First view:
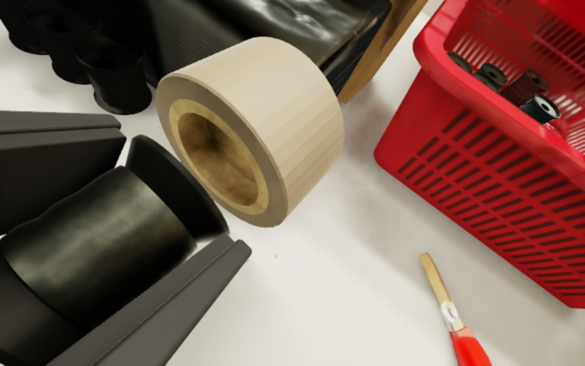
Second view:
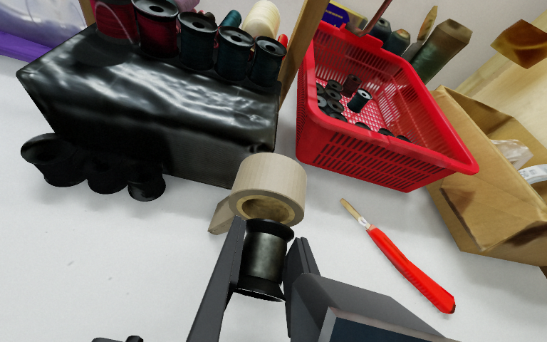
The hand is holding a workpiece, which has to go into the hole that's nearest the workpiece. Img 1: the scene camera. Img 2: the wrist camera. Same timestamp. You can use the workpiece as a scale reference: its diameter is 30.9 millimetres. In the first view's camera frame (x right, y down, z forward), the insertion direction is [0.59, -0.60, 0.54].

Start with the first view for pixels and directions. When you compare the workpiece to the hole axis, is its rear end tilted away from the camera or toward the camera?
away
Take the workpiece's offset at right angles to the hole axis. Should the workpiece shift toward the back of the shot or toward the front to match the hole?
Toward the back
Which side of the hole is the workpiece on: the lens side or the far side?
the lens side
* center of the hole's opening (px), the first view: x=216, y=163
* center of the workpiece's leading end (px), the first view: x=183, y=191
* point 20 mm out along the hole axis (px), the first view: x=155, y=208
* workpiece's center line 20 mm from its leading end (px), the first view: x=100, y=254
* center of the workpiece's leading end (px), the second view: x=268, y=229
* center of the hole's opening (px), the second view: x=265, y=211
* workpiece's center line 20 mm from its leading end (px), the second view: x=261, y=265
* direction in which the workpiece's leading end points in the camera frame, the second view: [0.19, -0.79, 0.59]
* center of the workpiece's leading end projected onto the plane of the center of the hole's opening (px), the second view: x=272, y=209
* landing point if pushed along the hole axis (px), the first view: x=226, y=159
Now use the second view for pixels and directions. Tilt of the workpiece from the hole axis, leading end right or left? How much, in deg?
1° right
